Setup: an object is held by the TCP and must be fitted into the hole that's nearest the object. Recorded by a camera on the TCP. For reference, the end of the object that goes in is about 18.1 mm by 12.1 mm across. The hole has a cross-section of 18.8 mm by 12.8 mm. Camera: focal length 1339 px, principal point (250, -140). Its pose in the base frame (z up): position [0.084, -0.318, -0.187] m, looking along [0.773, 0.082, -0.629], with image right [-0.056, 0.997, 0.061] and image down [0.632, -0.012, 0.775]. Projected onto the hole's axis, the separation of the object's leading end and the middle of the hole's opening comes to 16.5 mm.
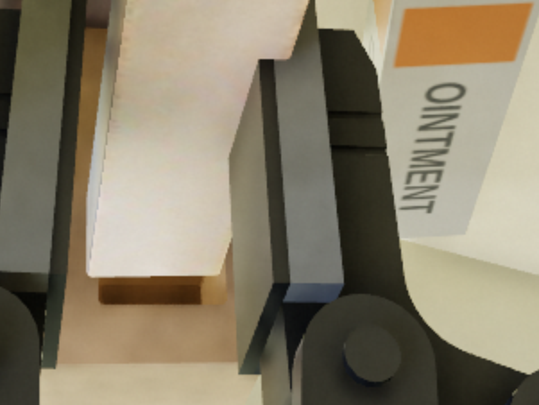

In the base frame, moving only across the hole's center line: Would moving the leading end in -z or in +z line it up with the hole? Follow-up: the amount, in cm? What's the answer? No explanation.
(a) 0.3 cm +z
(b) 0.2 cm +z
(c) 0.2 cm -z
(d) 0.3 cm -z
d

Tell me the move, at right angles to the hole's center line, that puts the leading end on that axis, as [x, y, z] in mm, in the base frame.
[0.4, 3.3, -3.2]

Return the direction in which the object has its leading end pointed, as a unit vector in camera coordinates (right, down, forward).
[-0.15, 0.64, 0.76]

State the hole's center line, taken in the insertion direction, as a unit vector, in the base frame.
[0.99, -0.11, 0.00]

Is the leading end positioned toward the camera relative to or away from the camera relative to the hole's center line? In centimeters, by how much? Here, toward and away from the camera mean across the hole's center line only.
toward, 0.4 cm

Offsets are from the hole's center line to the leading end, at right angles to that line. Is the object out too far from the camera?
No

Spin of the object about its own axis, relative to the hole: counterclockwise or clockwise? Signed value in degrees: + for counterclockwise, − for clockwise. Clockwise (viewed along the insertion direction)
+1

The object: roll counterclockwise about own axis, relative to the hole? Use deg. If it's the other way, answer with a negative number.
+1

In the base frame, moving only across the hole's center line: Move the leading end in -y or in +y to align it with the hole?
+y

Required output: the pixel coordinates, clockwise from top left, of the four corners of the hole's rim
(99, 220), (222, 221), (227, 304), (98, 304)

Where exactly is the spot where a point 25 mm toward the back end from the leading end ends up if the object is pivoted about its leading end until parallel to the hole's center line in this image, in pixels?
(174, 151)

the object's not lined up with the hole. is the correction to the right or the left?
to the right

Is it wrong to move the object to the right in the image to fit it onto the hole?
No

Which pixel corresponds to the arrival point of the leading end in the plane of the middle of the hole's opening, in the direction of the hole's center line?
(140, 282)

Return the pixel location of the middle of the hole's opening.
(162, 262)
